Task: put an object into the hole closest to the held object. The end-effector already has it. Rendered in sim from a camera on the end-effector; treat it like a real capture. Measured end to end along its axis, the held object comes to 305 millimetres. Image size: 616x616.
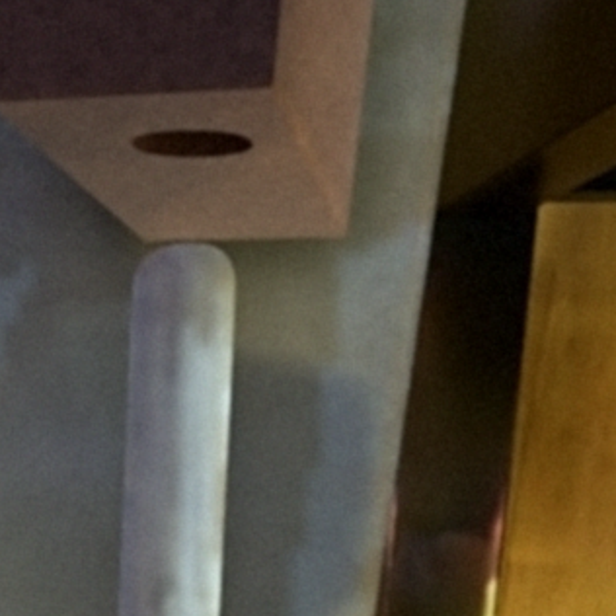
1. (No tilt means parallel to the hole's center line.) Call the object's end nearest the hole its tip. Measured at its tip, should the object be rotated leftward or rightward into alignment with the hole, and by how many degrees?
Rightward, 3°

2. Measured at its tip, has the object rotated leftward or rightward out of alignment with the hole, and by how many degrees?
Leftward, 3°

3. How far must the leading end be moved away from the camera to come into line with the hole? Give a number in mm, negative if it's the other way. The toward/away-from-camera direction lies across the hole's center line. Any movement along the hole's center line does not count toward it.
2.3

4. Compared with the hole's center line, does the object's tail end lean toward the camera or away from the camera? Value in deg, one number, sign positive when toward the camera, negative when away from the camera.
9

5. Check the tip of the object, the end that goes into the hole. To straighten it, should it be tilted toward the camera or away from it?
Toward the camera

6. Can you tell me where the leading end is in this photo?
[185, 247]

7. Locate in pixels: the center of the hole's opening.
[191, 144]

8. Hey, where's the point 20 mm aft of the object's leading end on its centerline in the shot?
[178, 438]

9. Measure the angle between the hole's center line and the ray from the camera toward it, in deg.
77°

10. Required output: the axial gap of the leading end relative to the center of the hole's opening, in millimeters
10.5 mm

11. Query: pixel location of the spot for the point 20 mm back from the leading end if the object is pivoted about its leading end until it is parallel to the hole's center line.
[169, 443]

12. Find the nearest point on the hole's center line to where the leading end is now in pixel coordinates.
[182, 251]

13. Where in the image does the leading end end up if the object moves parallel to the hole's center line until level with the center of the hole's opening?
[194, 138]
